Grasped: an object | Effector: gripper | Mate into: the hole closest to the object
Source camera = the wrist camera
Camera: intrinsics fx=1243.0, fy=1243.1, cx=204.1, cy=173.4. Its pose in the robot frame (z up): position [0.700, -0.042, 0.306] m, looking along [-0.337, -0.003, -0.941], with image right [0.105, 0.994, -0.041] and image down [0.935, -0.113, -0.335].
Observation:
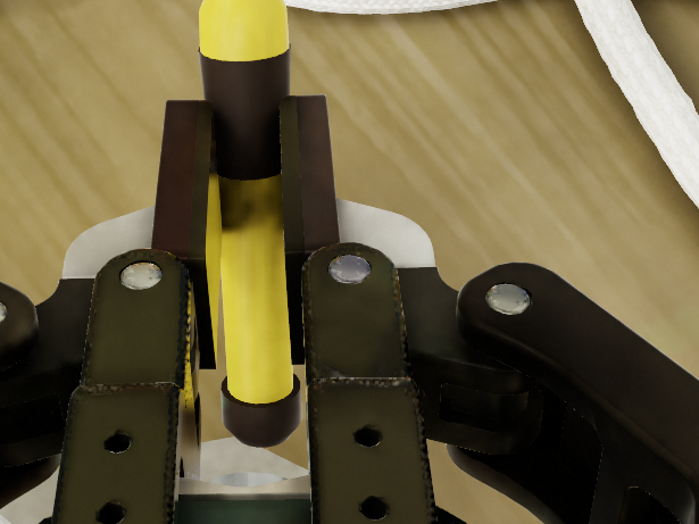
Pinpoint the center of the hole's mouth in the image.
(252, 487)
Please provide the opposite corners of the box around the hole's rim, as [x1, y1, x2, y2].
[209, 472, 296, 503]
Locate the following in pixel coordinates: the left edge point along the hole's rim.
(208, 485)
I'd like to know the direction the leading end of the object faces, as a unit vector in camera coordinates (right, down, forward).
[0.06, 0.92, 0.38]
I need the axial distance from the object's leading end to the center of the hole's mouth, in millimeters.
9 mm
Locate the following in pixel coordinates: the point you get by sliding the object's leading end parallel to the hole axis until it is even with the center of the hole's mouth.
(262, 483)
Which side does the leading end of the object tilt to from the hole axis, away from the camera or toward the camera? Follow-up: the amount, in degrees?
Away, 17°
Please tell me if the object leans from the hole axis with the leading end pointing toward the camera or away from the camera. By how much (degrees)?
Away, 17°
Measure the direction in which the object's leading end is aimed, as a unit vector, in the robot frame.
[0.74, -0.05, -0.67]
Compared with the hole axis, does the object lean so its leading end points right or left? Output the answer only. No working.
Right
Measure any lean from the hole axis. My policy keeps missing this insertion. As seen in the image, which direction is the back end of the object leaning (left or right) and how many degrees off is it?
Left, 3 degrees
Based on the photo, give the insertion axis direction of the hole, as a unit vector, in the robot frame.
[0.90, -0.12, -0.43]
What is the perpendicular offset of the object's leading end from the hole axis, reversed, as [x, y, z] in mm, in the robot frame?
[0.7, -1.7, 1.9]
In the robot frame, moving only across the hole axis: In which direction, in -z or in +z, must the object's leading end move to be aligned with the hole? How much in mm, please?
+z, 2 mm
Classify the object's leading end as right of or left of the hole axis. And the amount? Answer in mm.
Right, 2 mm
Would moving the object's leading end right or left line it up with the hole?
Left
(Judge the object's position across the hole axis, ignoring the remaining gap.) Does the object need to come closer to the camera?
Yes.
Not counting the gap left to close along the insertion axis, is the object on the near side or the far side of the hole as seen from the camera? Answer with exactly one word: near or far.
far
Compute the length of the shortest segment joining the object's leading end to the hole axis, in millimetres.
3 mm
